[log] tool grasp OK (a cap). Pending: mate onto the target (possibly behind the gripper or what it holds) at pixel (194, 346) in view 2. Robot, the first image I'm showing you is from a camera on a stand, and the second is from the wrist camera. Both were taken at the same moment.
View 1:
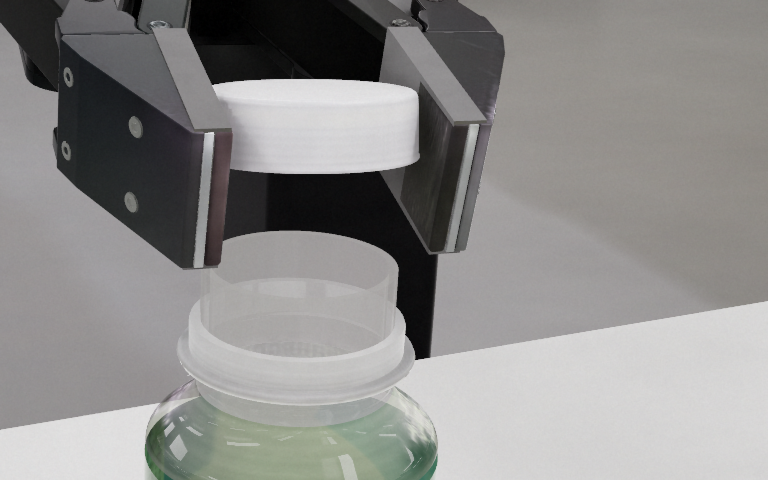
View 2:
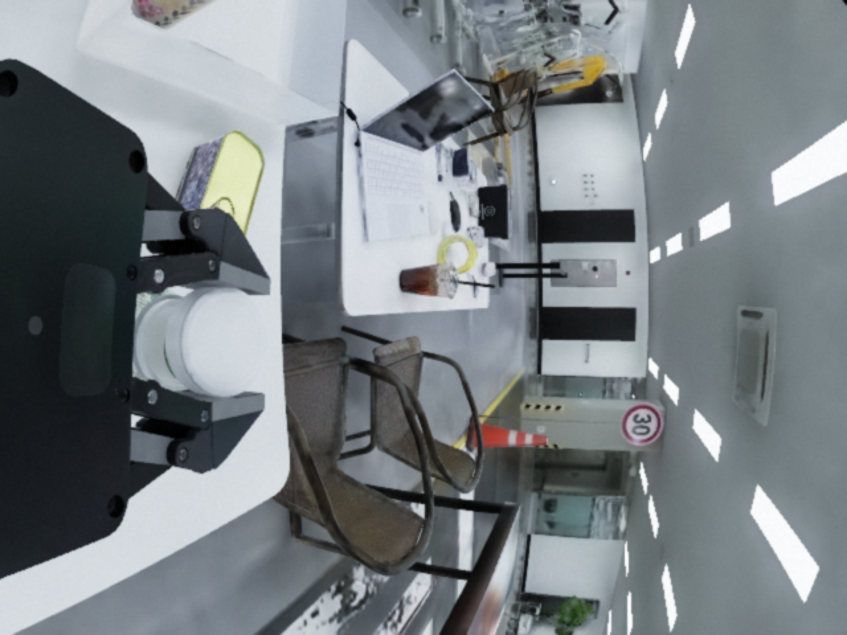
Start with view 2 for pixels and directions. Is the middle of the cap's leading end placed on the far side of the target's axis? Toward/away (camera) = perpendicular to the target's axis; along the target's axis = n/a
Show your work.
View 2: leading end at [210, 341], target at [194, 346]
View 1: leading end at [308, 156], target at [300, 263]
Let g be the gap along the axis, d the offset away from view 2's camera, and s the offset downward in view 2
s ≈ -2.6 mm
In view 2 it looks 6.0 mm out along the axis: 0.63 g + 0.78 d + 0.01 s = 6.0
In view 1 it looks 19.1 mm out along the axis: 0.93 g - 0.34 d - 0.1 s = 19.1
Solving: g = 17.8 mm, d = -6.7 mm
Final answer: no

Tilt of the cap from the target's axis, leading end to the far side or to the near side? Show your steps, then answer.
If it were straight, the cap would be seen about 41° from end-on
It's seen about 33° from end-on
Its back end leans 41 - 33 = 8° to the near side, so its leading end points to the far side
Final answer: far side

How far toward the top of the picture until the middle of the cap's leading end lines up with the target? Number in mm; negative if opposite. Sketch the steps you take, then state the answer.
Leading end at [210, 341], target at [194, 346]
Gap along the axis ≈ 17.7 mm
Pushed straight on, it lands at [182, 339]
Its miss has a component of 6.6 px toward the top of the picture
Scale that way ≈ 2.53 px/mm
Offset = 6.6 / 2.53 = 2.6 mm
Final answer: -2.6
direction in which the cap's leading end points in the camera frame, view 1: [-0.01, 0.98, 0.20]
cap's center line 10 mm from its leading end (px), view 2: [225, 342]
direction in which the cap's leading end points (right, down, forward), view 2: [-0.87, 0.00, 0.49]
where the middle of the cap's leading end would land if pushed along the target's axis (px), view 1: [304, 250]

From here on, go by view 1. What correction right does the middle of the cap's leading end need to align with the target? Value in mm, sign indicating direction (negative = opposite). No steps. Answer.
-0.6

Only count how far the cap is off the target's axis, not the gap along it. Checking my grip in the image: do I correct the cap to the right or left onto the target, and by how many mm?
Left, 0.6 mm
